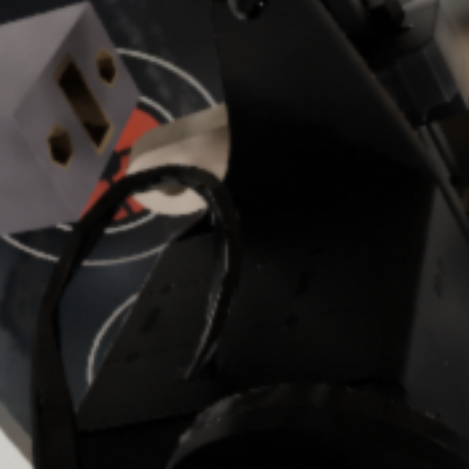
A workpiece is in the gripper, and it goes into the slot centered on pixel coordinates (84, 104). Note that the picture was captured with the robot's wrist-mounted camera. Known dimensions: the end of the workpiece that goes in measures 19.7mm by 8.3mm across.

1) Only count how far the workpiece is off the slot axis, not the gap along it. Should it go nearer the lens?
No
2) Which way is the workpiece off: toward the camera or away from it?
Toward the camera, 7 mm.
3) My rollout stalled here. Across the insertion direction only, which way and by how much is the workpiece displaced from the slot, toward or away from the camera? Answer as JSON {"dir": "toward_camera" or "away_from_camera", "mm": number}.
{"dir": "toward_camera", "mm": 7}
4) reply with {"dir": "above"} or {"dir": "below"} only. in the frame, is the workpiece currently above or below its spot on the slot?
{"dir": "below"}
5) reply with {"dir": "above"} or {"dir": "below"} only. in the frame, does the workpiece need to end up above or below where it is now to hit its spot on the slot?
{"dir": "above"}
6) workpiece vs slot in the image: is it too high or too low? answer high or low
low
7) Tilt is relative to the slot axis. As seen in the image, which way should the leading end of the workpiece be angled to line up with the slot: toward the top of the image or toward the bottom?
top
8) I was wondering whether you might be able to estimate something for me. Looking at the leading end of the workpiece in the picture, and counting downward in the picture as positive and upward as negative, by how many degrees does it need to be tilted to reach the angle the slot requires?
-9°
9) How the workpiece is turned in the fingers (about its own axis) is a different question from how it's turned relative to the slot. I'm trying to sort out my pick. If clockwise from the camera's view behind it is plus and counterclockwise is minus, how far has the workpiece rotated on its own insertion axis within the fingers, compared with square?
-11°
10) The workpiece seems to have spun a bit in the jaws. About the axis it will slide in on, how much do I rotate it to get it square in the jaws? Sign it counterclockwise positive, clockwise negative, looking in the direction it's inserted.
-11°
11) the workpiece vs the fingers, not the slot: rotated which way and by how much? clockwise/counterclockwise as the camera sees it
counterclockwise, 11°
